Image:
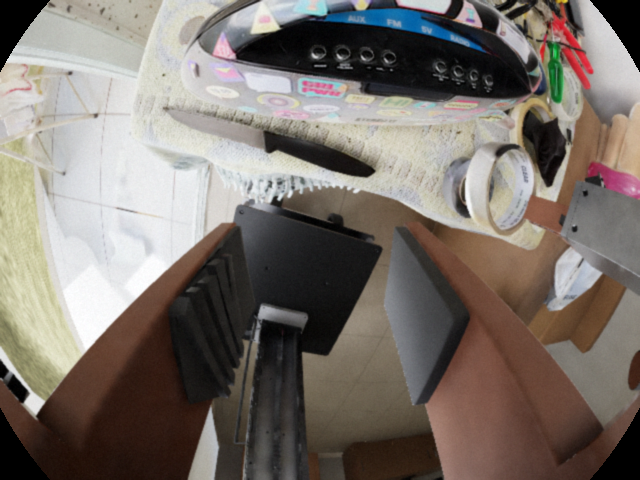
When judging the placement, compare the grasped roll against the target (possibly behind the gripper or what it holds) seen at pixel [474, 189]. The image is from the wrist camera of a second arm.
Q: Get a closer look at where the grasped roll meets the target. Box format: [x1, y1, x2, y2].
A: [420, 110, 570, 260]
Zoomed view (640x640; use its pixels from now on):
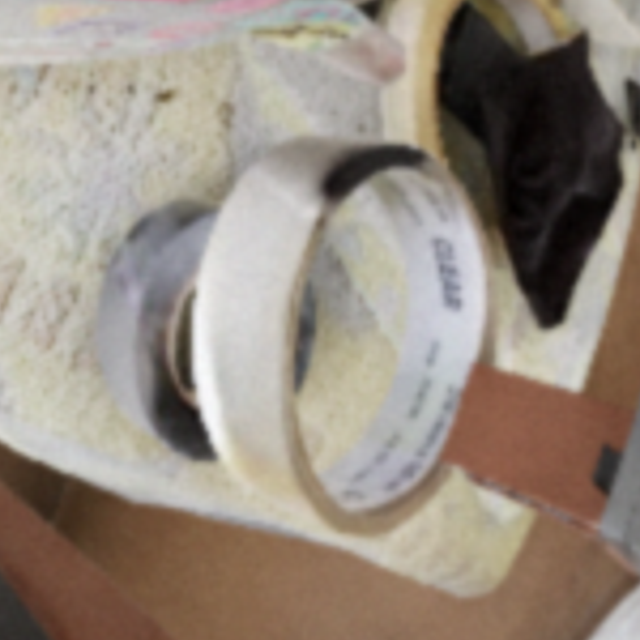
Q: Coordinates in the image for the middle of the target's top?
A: (231,338)
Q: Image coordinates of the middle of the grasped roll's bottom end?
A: (318,319)
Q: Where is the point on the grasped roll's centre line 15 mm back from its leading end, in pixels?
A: (363,331)
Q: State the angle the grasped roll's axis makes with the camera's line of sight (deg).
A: 52
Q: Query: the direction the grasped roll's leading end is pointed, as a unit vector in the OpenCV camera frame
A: [-0.20, -0.34, 0.92]
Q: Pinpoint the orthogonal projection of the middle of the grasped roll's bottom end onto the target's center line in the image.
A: (303,367)
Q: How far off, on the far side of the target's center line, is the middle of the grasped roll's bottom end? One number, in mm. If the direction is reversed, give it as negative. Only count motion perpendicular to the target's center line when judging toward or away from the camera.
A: 0.5
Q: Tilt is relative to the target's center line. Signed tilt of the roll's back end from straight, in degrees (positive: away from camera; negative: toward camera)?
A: +6°
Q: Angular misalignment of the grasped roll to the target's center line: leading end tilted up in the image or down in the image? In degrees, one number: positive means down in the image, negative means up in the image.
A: 4
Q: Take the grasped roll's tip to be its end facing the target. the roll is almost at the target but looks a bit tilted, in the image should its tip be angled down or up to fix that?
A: its tip should be angled up.
